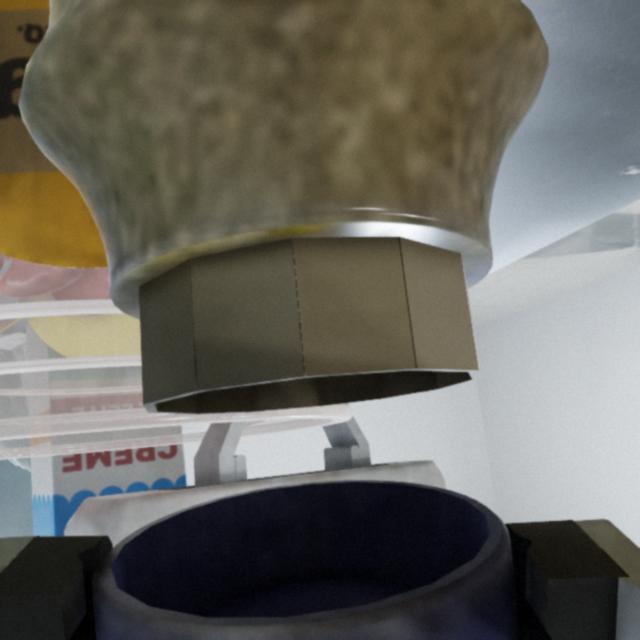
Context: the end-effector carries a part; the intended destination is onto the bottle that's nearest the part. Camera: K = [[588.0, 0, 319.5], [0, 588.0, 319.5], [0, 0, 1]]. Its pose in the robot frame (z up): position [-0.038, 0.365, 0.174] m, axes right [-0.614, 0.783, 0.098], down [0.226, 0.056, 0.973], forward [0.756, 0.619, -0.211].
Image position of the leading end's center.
(302, 530)
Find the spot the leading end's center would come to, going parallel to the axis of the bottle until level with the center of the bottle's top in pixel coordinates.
(291, 397)
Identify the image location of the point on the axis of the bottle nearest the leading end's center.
(327, 526)
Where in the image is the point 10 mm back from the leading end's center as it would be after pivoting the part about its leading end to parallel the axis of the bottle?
(309, 604)
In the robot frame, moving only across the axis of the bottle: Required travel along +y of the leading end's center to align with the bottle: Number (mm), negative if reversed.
3.2
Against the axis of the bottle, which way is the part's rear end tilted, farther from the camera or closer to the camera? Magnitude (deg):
11 deg farther
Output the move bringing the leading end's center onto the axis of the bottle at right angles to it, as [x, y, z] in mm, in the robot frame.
[-1.8, 3.2, 0.0]
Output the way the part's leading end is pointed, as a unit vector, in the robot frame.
[-0.14, -0.11, -0.98]
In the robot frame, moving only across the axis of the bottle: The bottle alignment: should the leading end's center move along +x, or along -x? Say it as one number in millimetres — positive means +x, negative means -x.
-1.8
